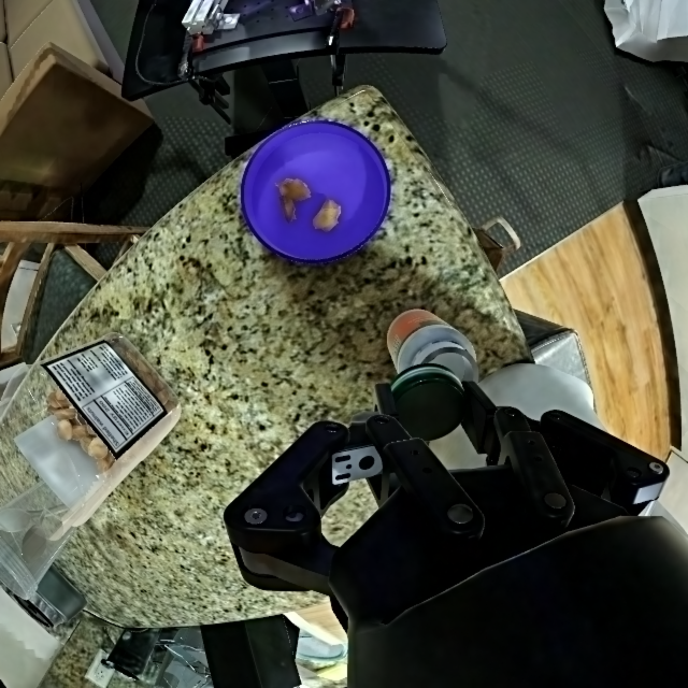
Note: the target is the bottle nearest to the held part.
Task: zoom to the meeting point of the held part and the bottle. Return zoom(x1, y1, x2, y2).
zoom(310, 280, 550, 520)
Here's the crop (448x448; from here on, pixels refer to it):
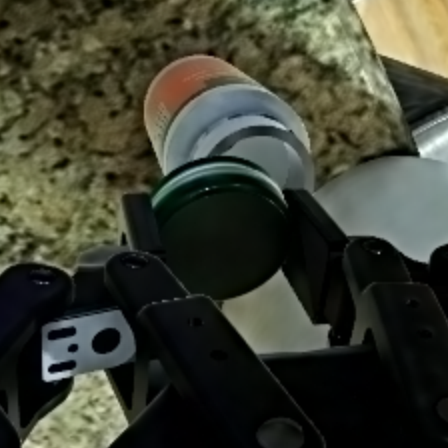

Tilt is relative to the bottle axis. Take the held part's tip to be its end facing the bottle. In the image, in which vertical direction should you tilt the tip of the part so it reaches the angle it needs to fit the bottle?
Down

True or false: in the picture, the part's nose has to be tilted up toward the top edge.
False

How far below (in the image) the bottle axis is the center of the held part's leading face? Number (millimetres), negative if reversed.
2.7

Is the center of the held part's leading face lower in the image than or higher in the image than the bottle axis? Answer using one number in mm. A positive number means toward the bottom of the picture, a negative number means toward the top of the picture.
2.7

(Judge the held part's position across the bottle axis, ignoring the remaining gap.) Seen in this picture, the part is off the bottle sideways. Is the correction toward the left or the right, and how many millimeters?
Toward the right, 17.2 mm

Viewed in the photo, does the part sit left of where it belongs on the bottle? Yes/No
Yes
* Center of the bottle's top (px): (257, 185)
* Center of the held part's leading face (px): (212, 217)
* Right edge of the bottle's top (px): (314, 184)
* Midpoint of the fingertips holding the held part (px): (212, 221)
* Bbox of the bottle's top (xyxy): [196, 125, 315, 241]
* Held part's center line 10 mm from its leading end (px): (219, 239)
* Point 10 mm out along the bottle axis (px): (266, 197)
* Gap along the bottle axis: 17.6 mm
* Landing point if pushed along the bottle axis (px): (201, 194)
